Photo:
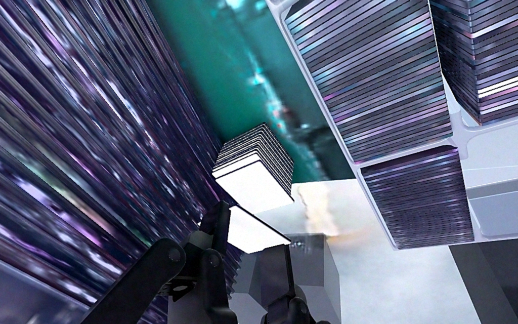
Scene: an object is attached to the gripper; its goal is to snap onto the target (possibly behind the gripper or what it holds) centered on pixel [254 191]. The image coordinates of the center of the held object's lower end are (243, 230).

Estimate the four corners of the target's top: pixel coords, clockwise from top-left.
(213, 179), (259, 160), (295, 203), (250, 215)

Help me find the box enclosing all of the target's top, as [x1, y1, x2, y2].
[213, 160, 295, 215]

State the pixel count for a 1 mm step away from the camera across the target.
0.8

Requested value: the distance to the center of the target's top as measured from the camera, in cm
18.5 cm

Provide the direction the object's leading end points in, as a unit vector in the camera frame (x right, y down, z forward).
[0.22, -0.71, 0.66]

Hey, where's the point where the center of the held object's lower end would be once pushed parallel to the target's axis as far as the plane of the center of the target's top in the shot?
(254, 191)

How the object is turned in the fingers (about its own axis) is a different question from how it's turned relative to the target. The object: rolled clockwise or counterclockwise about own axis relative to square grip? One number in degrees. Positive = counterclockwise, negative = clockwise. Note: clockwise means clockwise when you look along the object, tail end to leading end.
0

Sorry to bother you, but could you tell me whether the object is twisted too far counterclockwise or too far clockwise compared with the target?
Counterclockwise

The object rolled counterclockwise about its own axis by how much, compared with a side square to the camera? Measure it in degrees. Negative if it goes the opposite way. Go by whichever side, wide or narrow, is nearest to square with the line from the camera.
-32

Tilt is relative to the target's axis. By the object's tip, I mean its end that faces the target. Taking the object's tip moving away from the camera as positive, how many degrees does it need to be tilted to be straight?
6°

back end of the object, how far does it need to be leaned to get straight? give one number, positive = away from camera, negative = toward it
-6°
